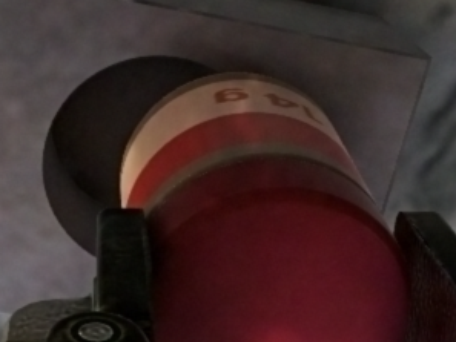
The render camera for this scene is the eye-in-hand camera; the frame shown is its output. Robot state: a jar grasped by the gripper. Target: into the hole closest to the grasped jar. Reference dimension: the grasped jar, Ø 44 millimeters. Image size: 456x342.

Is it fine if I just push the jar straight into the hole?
Not yet. Swing the jar's back end 6° toward the viewer, pivoting on its leading end. Move the jar 14.0 mm to the left and 3.3 mm toward the viewer. Then guide it straight in.
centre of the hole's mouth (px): (156, 168)
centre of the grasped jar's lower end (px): (230, 173)
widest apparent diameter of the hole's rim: 228 px
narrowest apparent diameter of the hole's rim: 216 px
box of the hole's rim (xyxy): [43, 56, 270, 272]
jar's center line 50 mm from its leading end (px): (269, 308)
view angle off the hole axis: 19°
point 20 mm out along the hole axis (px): (161, 204)
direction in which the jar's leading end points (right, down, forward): [-0.04, -0.46, 0.89]
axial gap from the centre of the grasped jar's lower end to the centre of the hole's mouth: 2.9 mm
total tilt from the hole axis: 6°
